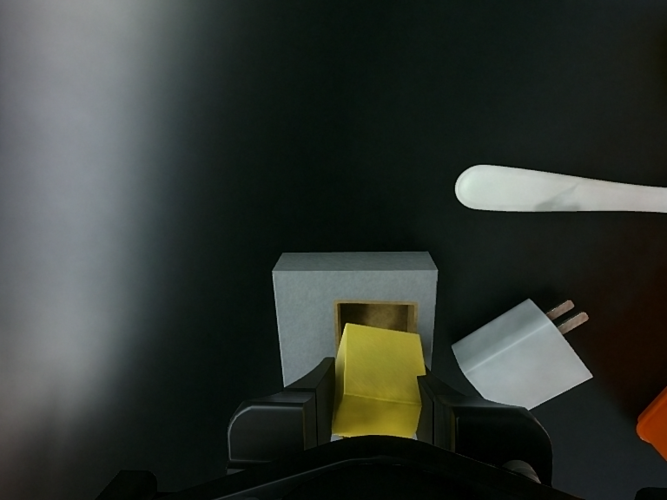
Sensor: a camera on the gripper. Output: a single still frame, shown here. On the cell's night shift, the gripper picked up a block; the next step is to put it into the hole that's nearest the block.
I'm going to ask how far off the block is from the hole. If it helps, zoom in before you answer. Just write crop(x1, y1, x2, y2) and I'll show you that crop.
crop(260, 280, 450, 470)
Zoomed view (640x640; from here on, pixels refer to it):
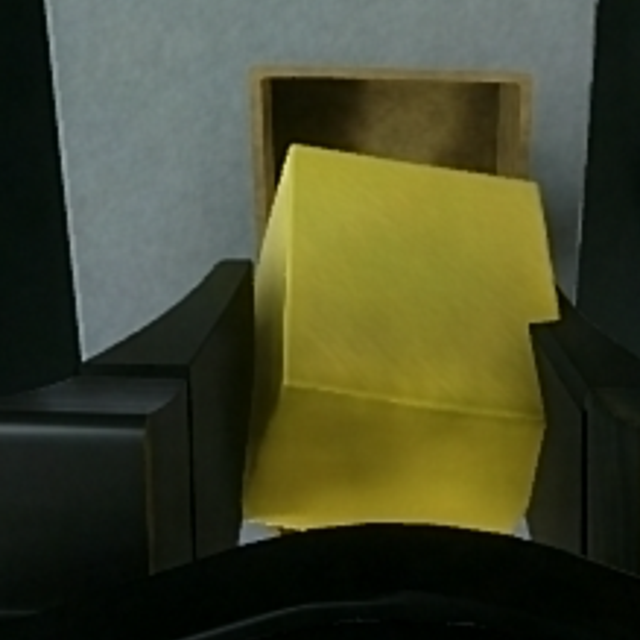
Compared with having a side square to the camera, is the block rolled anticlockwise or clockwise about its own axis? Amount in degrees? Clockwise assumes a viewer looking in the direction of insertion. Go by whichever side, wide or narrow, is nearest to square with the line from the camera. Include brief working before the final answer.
Across its leading end, its midline runs from (268, 220) to (504, 255)
Square to the camera, that would run from (267, 239) to (509, 236)
So it's rolled about 15° clockwise
=> Clockwise, 15°
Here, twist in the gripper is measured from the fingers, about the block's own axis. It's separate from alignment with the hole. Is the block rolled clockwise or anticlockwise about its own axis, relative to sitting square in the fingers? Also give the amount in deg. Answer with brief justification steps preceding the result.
Across its leading end, its midline runs from (268, 220) to (504, 255)
Square in the fingers, that would run from (266, 236) to (509, 238)
So it's rolled about 13° clockwise
=> Clockwise, 13°
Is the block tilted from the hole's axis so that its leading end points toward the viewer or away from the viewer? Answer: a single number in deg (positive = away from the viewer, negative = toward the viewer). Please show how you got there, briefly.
Leading end at (387, 237)
30 mm back along its center line: (395, 443)
If it were straight, that would be at (397, 392)
The difference has a component of 59.5 px away from the viewer
At about 6.53 px/mm, that's 59.5 / 6.53 = 9.1 mm
Its back end leans asin(9.1 / 30) = 18° that way, so its leading end points toward the viewer
=> -18
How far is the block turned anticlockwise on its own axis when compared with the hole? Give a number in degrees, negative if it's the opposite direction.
-12
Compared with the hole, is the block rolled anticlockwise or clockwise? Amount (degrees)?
Clockwise, 12°
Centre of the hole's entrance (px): (389, 191)
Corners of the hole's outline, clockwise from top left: (260, 76), (523, 77), (511, 300), (268, 296)
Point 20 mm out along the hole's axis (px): (396, 276)
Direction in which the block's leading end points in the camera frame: [0.06, -0.61, 0.79]
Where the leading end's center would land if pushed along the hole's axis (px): (383, 191)
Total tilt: 18°
